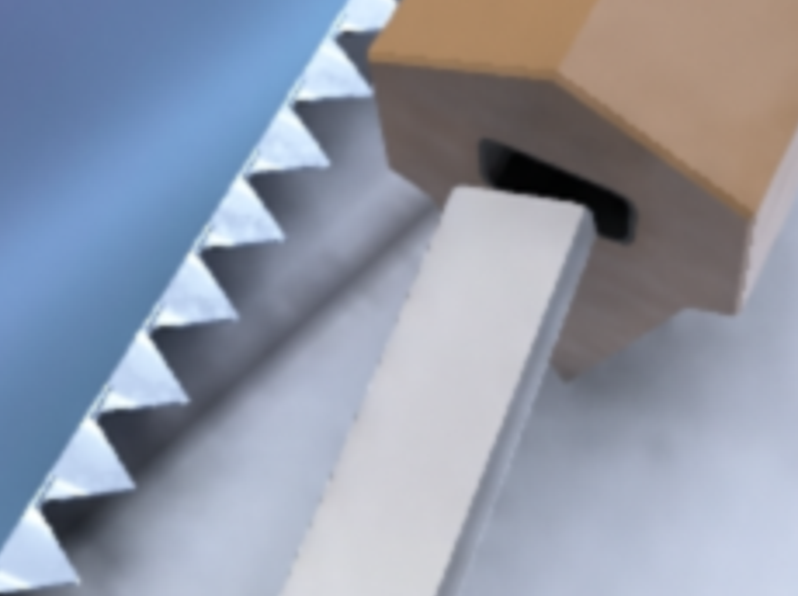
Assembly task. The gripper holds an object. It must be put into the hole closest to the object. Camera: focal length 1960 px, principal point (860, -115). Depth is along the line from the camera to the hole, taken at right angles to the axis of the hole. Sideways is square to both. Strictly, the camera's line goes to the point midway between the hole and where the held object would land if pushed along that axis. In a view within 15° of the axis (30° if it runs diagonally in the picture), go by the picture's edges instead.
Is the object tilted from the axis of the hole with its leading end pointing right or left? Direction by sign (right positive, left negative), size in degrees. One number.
-7
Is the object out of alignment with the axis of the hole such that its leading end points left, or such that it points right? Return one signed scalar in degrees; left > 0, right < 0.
7
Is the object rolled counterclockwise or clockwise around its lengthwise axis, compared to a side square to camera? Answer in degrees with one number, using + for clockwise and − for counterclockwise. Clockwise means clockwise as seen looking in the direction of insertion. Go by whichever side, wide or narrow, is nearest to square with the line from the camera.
-17
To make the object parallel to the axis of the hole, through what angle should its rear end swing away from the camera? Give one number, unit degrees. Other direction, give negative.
-1
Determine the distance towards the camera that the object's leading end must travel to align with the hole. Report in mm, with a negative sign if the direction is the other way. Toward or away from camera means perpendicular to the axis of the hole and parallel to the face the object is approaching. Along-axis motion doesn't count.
-6
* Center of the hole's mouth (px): (557, 192)
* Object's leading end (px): (527, 207)
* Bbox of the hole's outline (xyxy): [483, 137, 630, 246]
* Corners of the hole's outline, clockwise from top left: (483, 137), (630, 199), (628, 246), (488, 186)
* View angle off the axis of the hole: 68 degrees
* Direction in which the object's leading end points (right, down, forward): [0.26, -0.80, 0.54]
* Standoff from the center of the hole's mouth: 4 mm
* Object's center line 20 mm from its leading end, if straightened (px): (379, 470)
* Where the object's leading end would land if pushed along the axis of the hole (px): (557, 153)
